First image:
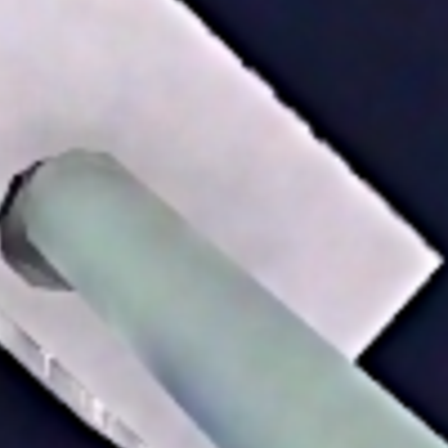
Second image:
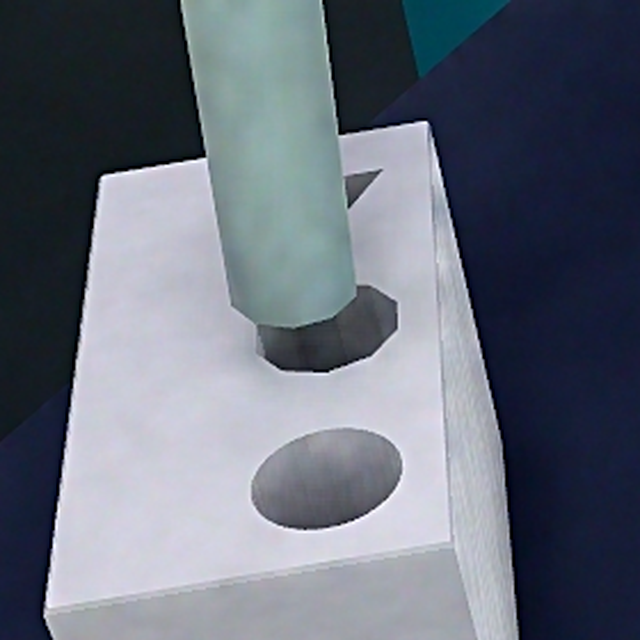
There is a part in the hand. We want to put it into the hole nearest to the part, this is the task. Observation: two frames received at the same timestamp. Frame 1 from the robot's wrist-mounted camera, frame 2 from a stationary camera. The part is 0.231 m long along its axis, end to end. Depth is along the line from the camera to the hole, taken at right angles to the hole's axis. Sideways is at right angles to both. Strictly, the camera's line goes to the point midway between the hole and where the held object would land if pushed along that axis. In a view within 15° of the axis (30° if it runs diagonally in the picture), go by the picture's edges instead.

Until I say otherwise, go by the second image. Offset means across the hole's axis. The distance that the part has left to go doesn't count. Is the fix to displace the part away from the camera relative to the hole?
Yes

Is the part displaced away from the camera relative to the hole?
No

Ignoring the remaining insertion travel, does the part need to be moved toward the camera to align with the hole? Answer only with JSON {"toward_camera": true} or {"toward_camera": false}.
{"toward_camera": false}

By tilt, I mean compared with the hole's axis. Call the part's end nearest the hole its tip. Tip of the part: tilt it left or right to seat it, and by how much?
Right by 6°

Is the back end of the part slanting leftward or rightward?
It slants rightward.

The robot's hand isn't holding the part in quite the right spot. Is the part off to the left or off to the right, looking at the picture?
It's off to the left.

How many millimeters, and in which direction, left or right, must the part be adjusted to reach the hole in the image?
2.1 mm, right

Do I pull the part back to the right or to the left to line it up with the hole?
right
